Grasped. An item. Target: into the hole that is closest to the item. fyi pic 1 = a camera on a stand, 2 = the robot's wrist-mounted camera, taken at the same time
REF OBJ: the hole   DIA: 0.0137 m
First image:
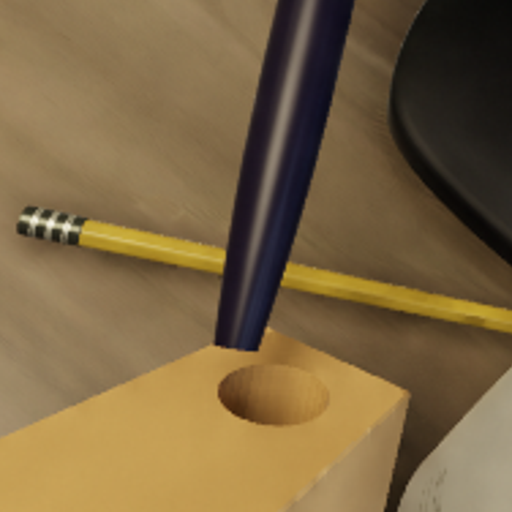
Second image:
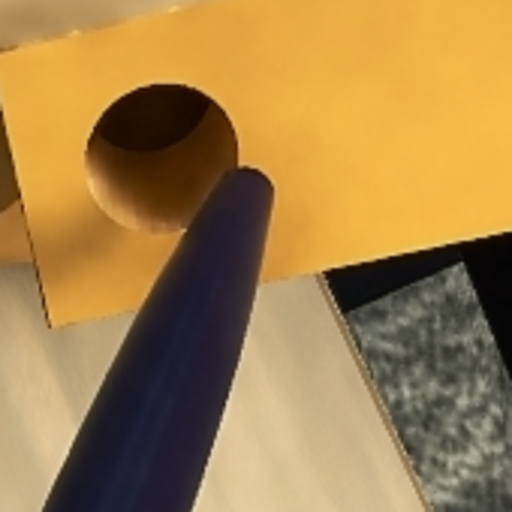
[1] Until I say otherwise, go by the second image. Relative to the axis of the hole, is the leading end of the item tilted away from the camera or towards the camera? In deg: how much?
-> 11 deg towards

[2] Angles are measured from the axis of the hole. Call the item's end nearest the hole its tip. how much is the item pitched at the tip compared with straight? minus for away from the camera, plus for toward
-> +11°

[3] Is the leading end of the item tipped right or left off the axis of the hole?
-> Right

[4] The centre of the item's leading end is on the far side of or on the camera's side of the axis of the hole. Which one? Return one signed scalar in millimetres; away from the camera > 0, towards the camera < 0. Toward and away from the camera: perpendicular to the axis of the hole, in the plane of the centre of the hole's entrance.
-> +2.7

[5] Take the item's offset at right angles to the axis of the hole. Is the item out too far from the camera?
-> Yes

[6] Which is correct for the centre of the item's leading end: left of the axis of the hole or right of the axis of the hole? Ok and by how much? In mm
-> 6.2 mm right

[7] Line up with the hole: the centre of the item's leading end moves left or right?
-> Left
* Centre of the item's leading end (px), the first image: (236, 348)
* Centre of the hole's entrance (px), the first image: (275, 392)
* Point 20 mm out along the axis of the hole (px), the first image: (304, 240)
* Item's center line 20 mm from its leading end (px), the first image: (274, 180)
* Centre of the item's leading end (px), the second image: (245, 192)
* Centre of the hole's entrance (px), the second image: (161, 160)
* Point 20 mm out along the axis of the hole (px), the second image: (176, 233)
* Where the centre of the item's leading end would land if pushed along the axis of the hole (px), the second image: (237, 167)
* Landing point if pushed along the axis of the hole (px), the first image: (225, 407)
